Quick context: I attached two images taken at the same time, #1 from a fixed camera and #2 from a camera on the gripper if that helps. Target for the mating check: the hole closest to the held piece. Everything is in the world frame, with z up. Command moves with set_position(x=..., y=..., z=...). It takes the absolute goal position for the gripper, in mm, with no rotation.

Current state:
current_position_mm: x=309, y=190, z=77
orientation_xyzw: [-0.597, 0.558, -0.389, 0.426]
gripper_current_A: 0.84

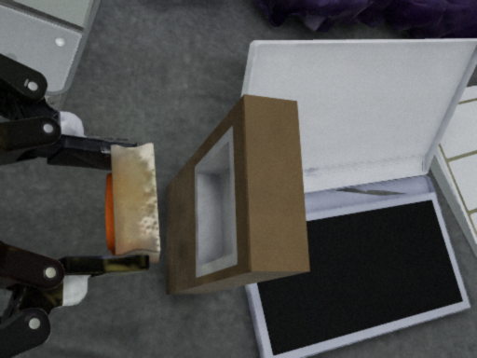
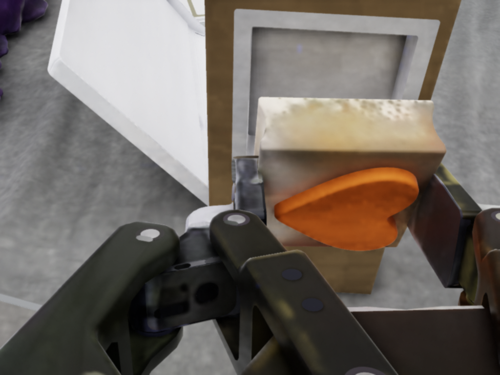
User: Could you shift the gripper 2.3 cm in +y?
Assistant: set_position(x=309, y=213, z=77)
